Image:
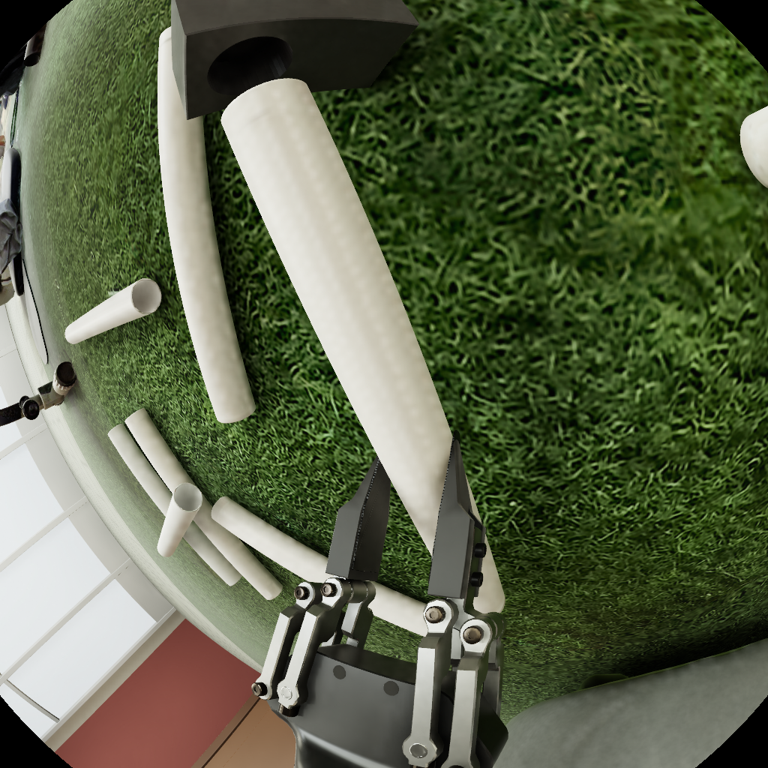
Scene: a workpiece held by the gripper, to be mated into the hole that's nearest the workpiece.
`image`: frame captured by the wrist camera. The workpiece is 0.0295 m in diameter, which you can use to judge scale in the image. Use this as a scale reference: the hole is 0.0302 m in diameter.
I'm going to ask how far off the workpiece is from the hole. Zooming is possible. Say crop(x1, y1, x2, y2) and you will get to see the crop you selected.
crop(70, 0, 490, 420)
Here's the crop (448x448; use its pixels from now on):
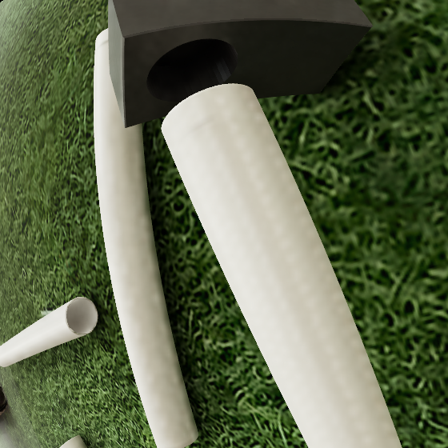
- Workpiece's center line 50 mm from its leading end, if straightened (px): [265, 248]
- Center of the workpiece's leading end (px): [207, 111]
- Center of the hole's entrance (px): [192, 71]
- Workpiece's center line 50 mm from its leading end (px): [269, 250]
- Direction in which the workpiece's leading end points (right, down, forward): [-0.37, -0.84, -0.40]
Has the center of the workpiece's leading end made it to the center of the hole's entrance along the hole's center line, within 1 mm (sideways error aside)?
No
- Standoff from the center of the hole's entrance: 19.9 mm
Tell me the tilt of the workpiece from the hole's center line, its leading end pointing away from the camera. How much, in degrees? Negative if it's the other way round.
-8.0
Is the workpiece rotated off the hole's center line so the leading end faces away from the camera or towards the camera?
Towards
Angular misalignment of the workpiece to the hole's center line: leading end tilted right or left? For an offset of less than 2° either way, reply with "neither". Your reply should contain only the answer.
neither
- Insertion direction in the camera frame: [-0.37, -0.89, -0.27]
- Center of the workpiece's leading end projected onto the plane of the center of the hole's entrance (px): [191, 71]
